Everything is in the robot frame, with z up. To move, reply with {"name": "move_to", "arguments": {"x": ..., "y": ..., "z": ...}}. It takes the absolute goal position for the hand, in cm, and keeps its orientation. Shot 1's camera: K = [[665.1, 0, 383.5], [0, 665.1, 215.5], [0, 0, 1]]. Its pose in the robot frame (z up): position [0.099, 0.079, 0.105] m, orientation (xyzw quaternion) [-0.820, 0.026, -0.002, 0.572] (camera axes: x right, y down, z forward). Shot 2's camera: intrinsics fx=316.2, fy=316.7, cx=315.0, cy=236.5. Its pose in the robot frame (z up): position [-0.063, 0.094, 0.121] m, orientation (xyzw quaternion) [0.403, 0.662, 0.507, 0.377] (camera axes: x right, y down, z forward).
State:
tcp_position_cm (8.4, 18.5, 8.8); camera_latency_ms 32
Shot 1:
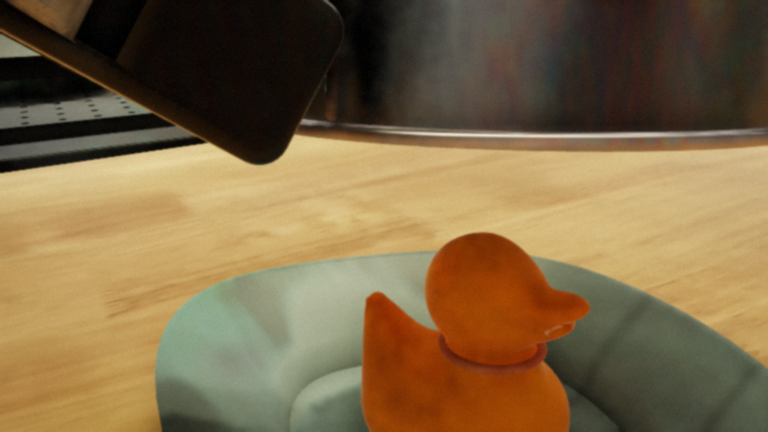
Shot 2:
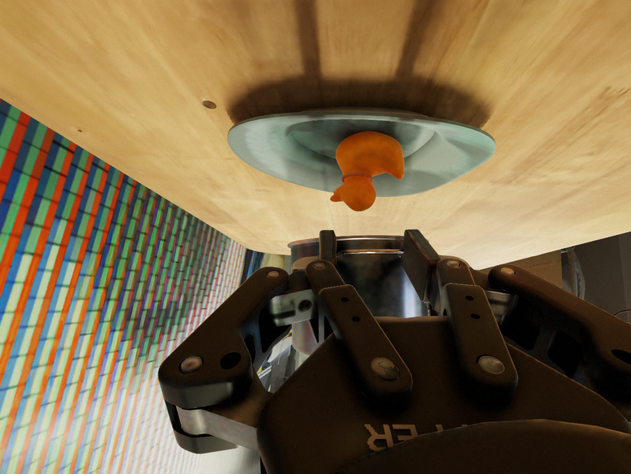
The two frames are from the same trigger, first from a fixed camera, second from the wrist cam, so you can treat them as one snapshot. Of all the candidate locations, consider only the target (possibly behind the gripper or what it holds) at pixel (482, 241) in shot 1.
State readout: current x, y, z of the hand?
(8.4, 18.5, 8.8)
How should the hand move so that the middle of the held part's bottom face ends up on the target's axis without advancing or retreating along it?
{"name": "move_to", "arguments": {"x": 7.9, "y": 18.2, "z": 8.8}}
